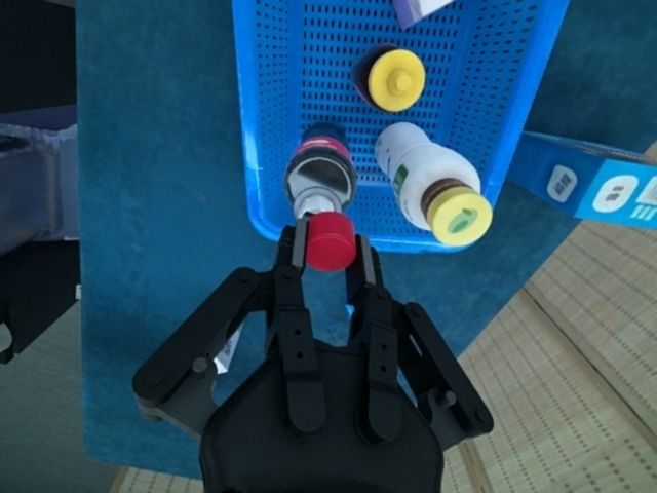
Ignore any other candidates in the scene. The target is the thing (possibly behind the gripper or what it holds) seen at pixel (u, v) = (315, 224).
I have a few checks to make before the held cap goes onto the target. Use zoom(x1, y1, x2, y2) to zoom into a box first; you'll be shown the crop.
zoom(290, 160, 400, 270)
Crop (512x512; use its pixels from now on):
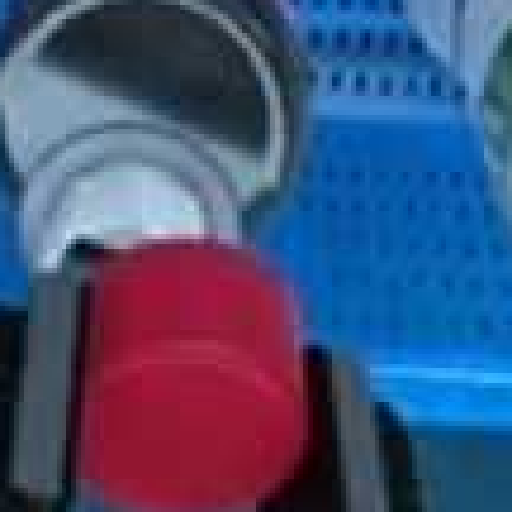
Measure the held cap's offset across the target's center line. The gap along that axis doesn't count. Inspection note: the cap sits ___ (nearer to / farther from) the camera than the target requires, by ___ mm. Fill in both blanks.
Nearer to, 1.1 mm
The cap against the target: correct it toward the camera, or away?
away
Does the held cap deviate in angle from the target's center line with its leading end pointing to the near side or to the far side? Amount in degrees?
14° to the near side
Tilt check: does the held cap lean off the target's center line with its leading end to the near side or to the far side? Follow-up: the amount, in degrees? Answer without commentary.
14° to the near side
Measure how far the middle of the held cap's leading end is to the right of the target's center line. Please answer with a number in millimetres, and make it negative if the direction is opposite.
8.4
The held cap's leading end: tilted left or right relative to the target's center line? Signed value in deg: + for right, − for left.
-2
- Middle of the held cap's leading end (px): [183, 329]
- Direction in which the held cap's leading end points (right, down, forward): [0.00, -0.70, 0.71]
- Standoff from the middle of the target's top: 9.8 mm
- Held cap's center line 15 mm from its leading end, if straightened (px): [182, 386]
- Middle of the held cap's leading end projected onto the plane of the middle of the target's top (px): [183, 296]
